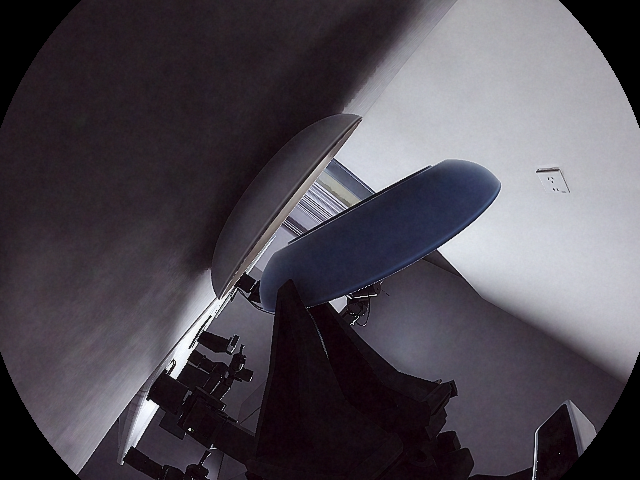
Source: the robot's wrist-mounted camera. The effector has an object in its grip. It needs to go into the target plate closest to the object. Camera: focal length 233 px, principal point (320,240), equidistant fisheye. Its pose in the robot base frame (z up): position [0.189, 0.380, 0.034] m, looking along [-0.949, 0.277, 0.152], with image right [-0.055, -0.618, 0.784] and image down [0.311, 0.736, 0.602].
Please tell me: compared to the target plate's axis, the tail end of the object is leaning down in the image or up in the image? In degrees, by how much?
23 deg down
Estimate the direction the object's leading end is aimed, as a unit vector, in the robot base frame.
[-0.20, -0.36, -0.91]
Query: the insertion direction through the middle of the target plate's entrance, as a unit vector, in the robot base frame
[0.00, 0.00, -1.00]
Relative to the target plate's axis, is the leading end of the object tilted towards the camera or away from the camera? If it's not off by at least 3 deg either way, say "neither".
away
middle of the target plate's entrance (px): (290,207)
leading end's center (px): (358,203)
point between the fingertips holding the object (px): (292,284)
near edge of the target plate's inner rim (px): (273,217)
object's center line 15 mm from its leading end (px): (368,220)
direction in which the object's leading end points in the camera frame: [-0.48, -0.87, -0.05]
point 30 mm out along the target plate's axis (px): (316,227)
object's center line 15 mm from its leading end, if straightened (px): (373,215)
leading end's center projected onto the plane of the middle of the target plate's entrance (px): (317,170)
